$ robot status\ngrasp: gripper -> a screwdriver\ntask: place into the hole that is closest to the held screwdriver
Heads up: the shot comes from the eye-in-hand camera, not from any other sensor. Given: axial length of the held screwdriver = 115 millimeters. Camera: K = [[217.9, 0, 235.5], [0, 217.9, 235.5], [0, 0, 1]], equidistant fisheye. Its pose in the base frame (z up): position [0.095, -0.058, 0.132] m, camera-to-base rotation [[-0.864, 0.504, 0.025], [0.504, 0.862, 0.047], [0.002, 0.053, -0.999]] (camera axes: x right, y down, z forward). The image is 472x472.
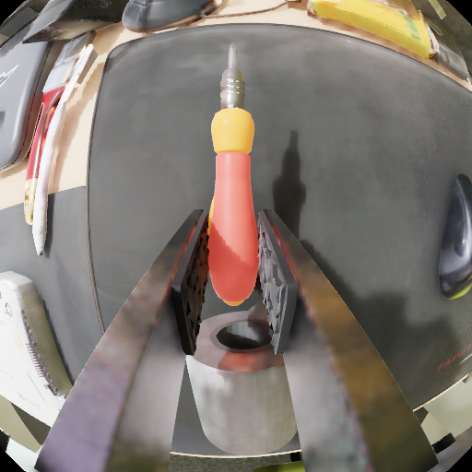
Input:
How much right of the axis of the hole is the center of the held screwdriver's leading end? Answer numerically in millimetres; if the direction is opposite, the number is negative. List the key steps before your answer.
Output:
Leading end at [233, 303], hole at [245, 334]
Gap along the axis ≈ 9.6 mm
Pushed straight in, it lands at [235, 322]
Its miss has a component of 9.6 px left
Scale that way ≈ 2.32 px/mm
Offset = 9.6 / 2.32 = 4.1 mm
Answer: -4.1

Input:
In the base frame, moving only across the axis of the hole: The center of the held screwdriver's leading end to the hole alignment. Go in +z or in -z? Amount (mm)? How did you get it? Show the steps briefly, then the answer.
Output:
Move right ≈ 4.1 mm, along [-0.90, 0.44, -0.01]
Move away from the camera ≈ -11.7 mm, along [0.01, 0.00, -1.00]
z: 4.1 × -0.01 + -11.7 × -1.0 = 11.7 mm
Answer: +z, 11.7 mm

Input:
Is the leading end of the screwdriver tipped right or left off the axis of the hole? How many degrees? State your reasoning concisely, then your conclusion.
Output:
Leading end at [233, 303]
50 mm back along its center line: [233, 187]
If it were straight, that would be at [225, 189]
The difference has a component of 7.5 px right
At about 2.48 px/mm, that's 7.5 / 2.48 = 3.0 mm
Its tail end leans asin(3.0 / 50) = 3° that way, so its leading end points left
Answer: Left, 3 degrees

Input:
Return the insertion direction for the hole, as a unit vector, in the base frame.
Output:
[0.44, 0.90, 0.00]

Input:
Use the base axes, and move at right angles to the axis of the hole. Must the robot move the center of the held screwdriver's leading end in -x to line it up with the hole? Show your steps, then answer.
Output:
Move right ≈ 4.1 mm, along [-0.90, 0.44, -0.01]
Move away from the camera ≈ -11.7 mm, along [0.01, 0.00, -1.00]
x: 4.1 × -0.9 + -11.7 × 0.01 = -3.8 mm
Answer: Yes

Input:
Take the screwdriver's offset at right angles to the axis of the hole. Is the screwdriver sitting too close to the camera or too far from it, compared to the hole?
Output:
Too far

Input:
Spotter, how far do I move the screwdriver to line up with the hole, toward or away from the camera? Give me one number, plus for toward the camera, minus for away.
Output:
+11.7 mm

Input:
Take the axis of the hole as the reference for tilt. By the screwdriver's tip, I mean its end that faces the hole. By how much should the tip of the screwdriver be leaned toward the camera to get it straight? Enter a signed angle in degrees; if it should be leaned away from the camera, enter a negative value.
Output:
10°

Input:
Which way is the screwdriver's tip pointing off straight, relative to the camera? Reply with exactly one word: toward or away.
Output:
away

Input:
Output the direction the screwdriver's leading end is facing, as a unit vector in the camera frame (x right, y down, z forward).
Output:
[0.00, 0.97, 0.23]

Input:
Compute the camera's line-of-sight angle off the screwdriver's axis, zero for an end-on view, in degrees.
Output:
59 degrees

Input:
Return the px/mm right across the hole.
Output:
2.5

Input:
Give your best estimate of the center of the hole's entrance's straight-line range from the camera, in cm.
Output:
9.2 cm
